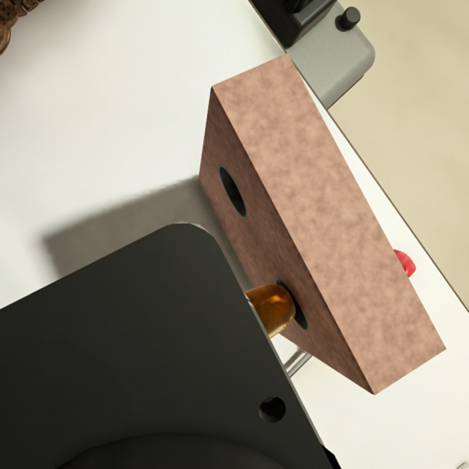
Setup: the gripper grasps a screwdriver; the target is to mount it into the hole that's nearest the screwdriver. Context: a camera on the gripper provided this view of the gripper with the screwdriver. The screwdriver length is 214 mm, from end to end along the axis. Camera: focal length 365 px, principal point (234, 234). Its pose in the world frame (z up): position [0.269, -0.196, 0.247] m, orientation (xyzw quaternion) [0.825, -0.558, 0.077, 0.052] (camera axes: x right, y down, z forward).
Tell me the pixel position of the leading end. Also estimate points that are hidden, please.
(289, 297)
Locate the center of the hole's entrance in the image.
(291, 303)
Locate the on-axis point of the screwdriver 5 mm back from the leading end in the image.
(279, 303)
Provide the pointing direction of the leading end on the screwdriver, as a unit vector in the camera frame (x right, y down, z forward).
[0.88, -0.44, 0.14]
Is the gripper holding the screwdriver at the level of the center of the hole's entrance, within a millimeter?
Yes
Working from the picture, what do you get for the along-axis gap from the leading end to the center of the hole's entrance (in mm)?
0.8 mm
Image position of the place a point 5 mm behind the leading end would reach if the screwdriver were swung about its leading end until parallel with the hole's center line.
(280, 303)
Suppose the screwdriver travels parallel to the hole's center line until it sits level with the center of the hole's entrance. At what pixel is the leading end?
(291, 296)
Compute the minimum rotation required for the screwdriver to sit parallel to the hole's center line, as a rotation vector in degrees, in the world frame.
[1, 1, 0]
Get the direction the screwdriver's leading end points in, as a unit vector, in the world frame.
[0.75, -0.67, 0.02]
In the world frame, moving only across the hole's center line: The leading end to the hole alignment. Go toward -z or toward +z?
-z
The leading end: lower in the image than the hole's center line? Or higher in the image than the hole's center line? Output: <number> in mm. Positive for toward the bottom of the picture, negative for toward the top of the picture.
-2.6
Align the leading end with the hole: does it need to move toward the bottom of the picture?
Yes
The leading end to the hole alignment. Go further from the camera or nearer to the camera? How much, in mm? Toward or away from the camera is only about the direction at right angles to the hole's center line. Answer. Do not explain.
Further, 7.7 mm
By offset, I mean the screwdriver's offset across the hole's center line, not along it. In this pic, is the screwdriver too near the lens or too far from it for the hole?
Too near
